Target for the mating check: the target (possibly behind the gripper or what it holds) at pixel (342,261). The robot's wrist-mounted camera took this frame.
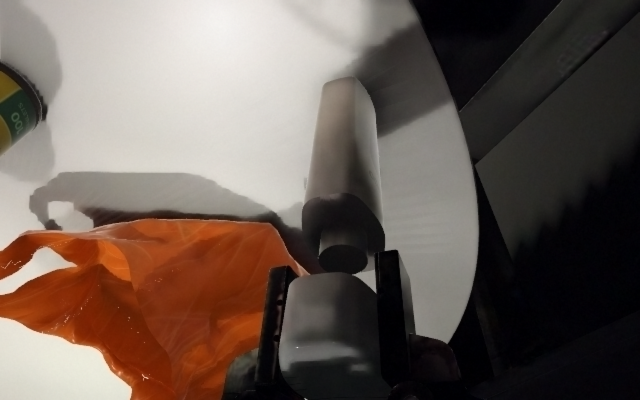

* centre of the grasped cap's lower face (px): x=340, y=315
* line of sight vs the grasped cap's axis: 60°
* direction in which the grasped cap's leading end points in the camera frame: [0.09, -0.68, 0.73]
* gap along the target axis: 23.3 mm
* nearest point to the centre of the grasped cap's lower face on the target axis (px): x=340, y=318
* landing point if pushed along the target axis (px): x=343, y=258
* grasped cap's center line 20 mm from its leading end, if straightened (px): x=337, y=378
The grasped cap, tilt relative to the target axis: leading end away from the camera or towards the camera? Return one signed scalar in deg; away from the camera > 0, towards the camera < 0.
-1
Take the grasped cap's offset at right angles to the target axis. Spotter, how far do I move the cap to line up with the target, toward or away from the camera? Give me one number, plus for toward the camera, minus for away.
-1.6 mm
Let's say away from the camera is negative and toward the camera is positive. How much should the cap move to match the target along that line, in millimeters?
-1.6 mm
